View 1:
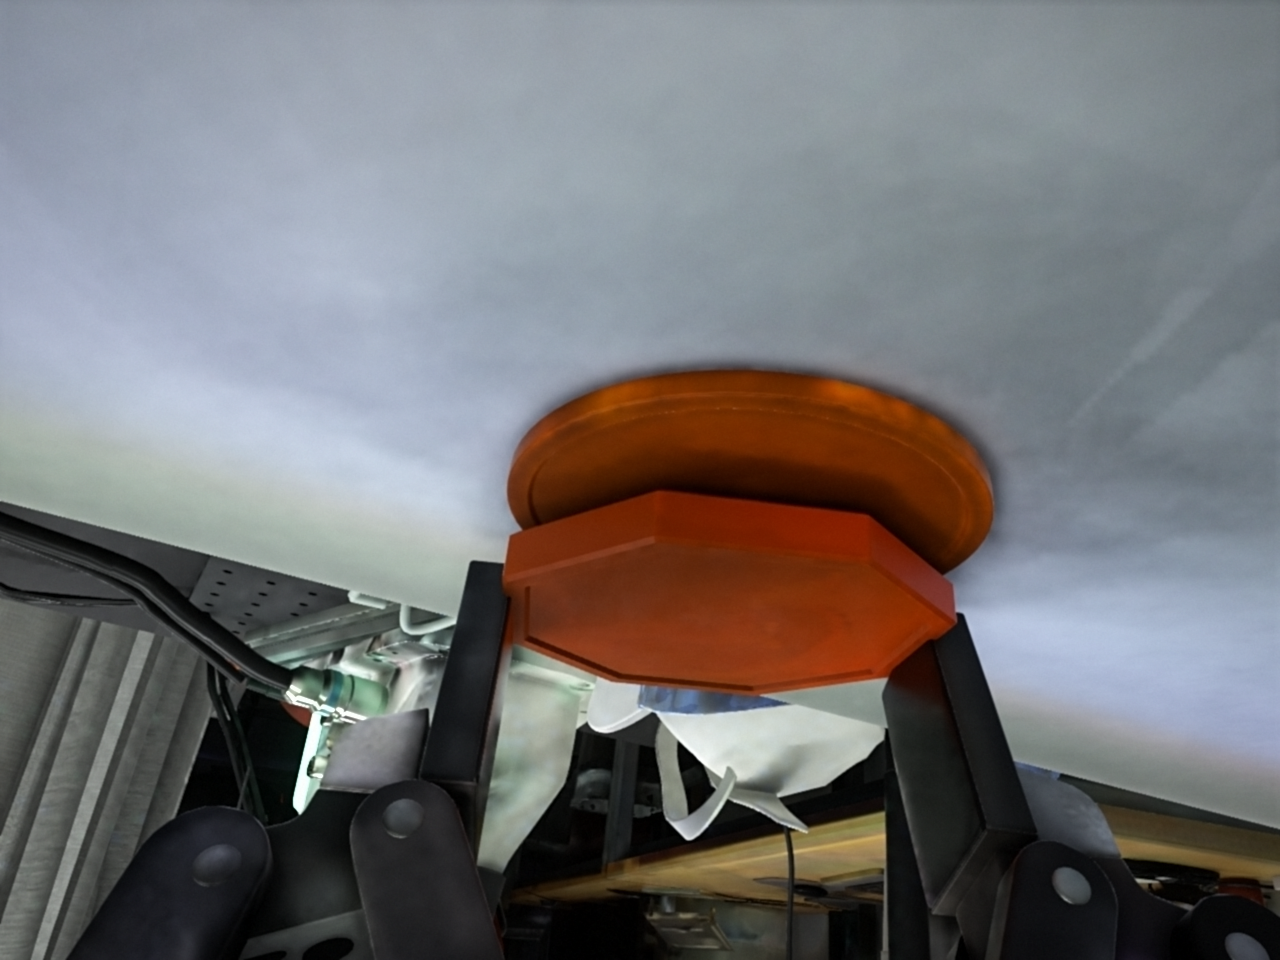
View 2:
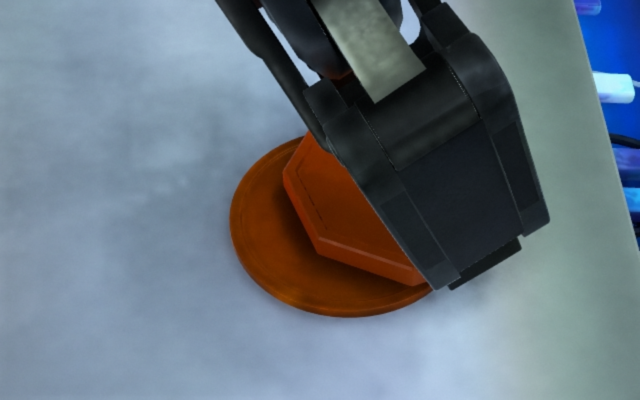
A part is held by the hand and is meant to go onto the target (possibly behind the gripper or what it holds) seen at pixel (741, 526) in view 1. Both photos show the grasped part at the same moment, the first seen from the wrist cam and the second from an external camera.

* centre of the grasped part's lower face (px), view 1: x=717, y=589
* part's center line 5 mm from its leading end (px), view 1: x=716, y=620
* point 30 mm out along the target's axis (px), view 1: x=731, y=742
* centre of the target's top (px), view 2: x=348, y=212
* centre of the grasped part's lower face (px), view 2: x=404, y=188
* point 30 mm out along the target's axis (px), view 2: x=350, y=136
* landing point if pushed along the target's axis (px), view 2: x=403, y=195
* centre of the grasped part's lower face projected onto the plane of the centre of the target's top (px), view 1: x=718, y=572

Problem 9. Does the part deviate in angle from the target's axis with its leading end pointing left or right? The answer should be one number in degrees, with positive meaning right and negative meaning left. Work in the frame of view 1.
-1

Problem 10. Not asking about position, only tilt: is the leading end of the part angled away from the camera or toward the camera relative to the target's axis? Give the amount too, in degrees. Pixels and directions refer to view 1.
0°

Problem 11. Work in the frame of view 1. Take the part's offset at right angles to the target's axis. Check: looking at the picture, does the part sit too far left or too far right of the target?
Too far left

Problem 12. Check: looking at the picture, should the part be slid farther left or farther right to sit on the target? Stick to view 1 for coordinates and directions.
Farther right

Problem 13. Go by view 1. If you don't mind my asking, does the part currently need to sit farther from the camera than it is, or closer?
closer

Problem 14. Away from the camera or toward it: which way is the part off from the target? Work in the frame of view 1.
away

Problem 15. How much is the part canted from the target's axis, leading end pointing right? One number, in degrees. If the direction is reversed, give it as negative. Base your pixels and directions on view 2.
1

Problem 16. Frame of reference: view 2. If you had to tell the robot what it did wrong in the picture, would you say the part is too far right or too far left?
I'd say it's too far right.

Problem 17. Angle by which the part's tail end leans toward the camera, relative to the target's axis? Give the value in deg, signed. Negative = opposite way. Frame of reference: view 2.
-1

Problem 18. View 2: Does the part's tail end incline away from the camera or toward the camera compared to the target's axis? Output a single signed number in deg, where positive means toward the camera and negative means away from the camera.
-1
